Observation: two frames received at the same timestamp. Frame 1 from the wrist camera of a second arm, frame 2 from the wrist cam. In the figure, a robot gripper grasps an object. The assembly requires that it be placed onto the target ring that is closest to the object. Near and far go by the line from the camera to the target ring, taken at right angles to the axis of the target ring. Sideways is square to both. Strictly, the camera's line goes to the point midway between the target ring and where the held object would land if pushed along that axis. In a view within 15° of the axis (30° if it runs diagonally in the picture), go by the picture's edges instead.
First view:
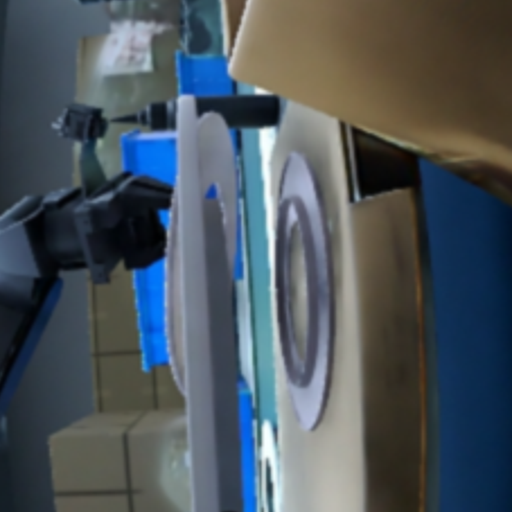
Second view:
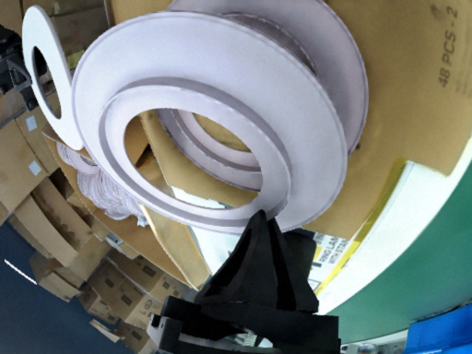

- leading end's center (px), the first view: (212, 255)
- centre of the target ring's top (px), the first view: (288, 291)
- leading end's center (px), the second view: (188, 169)
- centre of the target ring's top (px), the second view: (231, 103)
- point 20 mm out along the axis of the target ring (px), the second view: (217, 113)
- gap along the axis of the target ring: 52.5 mm
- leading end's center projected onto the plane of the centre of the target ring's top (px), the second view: (224, 131)
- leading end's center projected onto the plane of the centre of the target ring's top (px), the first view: (287, 252)

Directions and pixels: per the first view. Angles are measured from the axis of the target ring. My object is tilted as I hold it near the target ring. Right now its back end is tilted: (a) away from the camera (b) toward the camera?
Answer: a

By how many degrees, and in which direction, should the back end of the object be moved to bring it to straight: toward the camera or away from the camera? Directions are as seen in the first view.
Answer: 13°, toward the camera

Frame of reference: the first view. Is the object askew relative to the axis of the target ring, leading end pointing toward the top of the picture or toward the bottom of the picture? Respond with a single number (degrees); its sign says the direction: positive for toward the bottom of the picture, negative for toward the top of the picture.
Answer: 8

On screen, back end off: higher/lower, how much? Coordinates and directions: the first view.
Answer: Higher, 8°

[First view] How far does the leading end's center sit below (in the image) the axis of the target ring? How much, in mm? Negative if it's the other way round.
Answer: -27.9

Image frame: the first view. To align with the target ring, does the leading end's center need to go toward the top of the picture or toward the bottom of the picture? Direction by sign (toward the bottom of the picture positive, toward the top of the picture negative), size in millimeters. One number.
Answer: 27.9

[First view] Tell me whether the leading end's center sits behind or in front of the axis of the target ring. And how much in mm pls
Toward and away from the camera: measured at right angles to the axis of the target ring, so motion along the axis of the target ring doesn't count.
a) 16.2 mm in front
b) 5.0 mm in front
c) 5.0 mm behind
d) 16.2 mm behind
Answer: b

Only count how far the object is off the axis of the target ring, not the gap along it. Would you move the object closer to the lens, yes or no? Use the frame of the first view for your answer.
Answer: No
